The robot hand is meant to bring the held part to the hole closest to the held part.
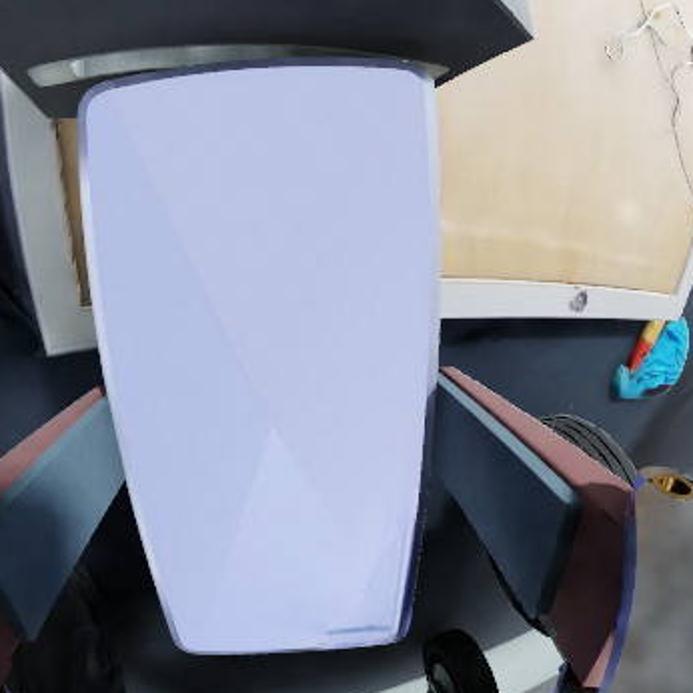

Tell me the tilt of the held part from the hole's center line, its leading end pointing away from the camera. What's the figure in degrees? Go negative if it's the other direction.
-2
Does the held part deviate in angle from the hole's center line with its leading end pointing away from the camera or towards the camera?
towards
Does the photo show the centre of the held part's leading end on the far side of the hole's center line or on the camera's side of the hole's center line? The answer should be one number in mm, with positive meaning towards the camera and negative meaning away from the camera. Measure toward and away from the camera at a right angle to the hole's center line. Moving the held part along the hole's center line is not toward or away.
4.0
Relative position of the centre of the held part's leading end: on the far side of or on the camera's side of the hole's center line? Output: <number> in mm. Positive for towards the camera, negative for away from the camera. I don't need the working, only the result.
4.0
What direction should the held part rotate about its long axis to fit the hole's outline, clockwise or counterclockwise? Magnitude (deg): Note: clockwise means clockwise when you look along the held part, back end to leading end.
12 degrees clockwise
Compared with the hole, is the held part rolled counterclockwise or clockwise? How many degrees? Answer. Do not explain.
12 degrees counterclockwise
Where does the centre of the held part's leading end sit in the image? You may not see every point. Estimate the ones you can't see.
(252, 64)
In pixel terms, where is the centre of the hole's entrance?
(248, 54)
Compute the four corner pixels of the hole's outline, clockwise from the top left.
(68, 61), (416, 62), (398, 75), (77, 78)
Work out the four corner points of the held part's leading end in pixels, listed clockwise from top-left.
(83, 84), (425, 59), (413, 72), (98, 94)
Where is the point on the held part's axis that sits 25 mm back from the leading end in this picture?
(257, 177)
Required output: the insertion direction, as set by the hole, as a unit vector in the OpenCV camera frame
[-0.05, -0.93, -0.37]
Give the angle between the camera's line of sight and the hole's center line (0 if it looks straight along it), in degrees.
65
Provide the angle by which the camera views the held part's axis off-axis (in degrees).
68
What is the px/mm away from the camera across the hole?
1.9
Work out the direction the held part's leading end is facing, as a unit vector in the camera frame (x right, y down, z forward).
[-0.04, -0.91, -0.40]
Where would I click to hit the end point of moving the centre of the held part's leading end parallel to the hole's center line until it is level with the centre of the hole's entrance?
(252, 47)
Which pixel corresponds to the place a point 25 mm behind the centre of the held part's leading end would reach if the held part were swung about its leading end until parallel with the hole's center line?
(257, 176)
